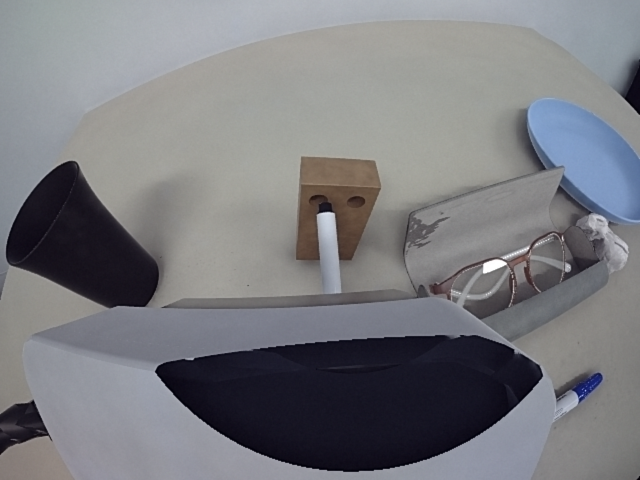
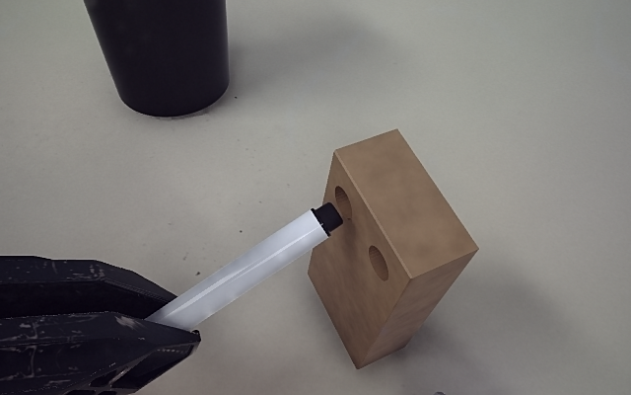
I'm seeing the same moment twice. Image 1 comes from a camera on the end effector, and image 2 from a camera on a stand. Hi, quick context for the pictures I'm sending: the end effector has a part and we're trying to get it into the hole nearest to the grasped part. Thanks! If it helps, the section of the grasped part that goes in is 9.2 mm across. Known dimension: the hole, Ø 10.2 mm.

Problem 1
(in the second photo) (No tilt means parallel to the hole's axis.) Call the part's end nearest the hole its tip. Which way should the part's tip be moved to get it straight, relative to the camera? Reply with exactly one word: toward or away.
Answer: away
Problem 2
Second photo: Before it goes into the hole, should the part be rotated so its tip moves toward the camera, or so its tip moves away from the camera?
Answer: It should be rotated so its tip moves away from the camera.
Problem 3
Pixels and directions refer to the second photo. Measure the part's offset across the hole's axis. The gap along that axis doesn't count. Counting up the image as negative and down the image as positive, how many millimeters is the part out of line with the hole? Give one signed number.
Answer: +1.7 mm
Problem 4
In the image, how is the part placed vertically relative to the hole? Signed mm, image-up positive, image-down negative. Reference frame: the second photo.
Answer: -1.7 mm
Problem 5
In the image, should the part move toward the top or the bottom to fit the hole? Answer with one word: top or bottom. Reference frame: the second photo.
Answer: top
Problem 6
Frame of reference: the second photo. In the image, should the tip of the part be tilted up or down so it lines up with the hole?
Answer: down
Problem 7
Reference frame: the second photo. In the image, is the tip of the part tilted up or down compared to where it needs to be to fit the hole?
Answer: up
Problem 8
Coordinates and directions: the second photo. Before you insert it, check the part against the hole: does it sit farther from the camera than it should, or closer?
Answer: Closer
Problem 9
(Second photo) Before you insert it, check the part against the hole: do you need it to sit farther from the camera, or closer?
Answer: Farther
